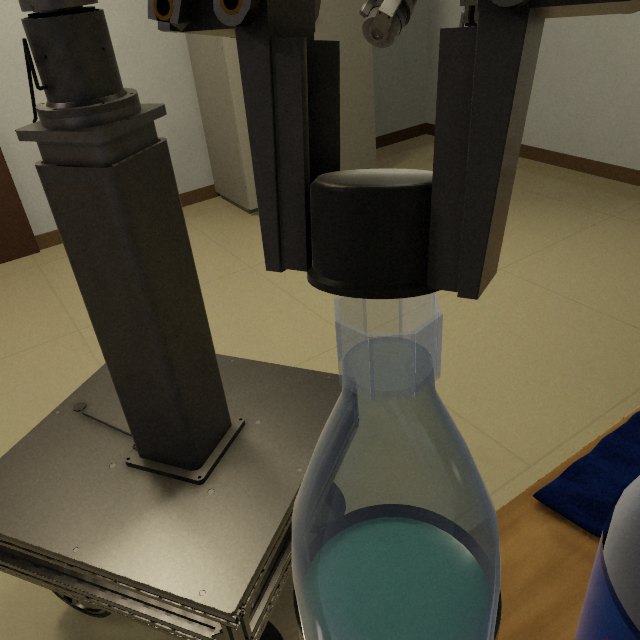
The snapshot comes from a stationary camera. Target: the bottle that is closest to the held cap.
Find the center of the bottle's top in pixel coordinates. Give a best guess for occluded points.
(386, 305)

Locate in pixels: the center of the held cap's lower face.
(378, 276)

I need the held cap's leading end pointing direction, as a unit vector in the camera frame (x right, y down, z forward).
[0.03, 0.94, 0.35]

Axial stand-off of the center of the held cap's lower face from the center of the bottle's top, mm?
11 mm

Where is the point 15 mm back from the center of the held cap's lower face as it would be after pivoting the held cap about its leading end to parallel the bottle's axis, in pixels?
(376, 223)

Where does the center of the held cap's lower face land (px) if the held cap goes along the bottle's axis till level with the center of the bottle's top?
(380, 312)

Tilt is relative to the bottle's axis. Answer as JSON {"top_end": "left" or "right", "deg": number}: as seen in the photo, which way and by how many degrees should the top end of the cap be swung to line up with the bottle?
{"top_end": "left", "deg": 3}

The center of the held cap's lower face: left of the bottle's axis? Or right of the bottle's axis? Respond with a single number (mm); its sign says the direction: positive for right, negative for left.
-2

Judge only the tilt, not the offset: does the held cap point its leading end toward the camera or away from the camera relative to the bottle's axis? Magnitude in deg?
toward, 12°

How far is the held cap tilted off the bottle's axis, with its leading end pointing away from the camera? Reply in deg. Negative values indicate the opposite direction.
-12

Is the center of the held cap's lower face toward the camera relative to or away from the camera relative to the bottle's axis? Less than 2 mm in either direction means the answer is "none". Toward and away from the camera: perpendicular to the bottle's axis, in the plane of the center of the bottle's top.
toward
